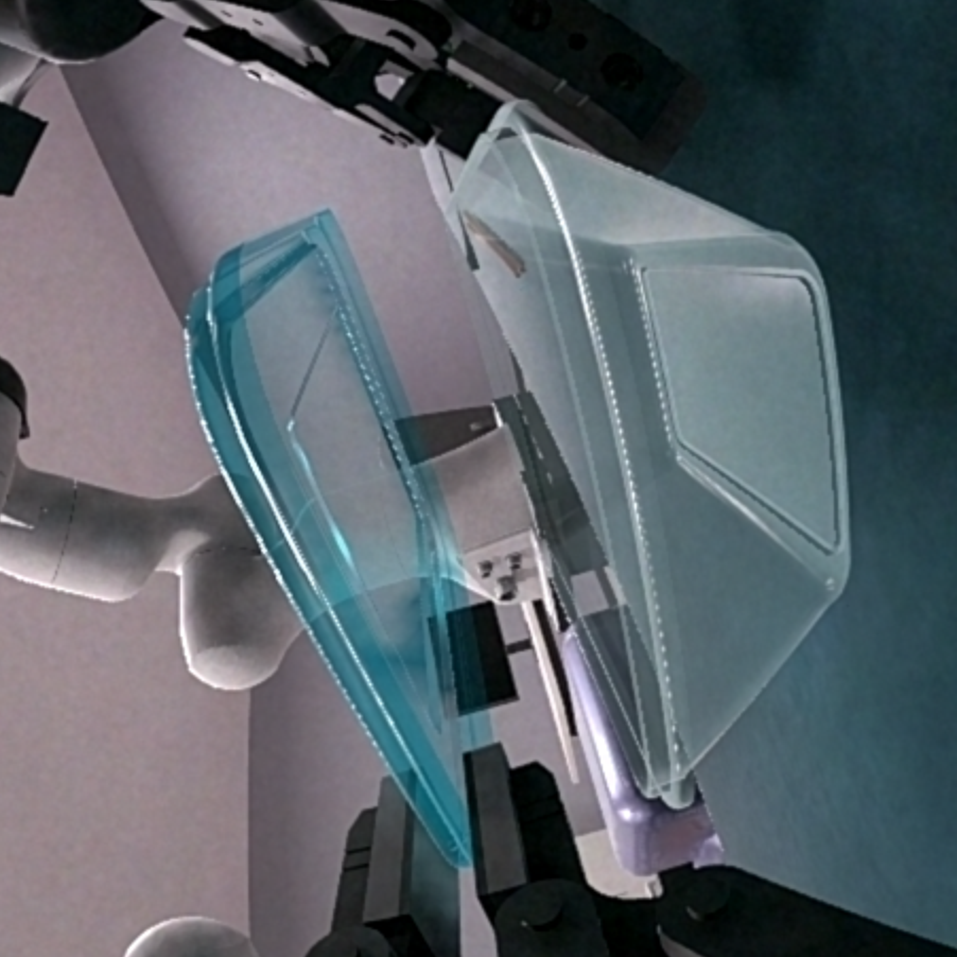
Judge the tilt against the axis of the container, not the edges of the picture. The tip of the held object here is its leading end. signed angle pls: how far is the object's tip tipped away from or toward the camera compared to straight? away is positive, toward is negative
-2°
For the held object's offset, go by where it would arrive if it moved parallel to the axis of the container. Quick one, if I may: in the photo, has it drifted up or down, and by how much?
Down, 3.9 mm
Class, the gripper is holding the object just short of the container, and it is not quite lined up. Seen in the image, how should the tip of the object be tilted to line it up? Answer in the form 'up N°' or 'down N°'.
down 2°
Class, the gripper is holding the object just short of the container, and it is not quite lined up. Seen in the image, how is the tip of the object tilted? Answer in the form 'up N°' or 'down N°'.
up 2°
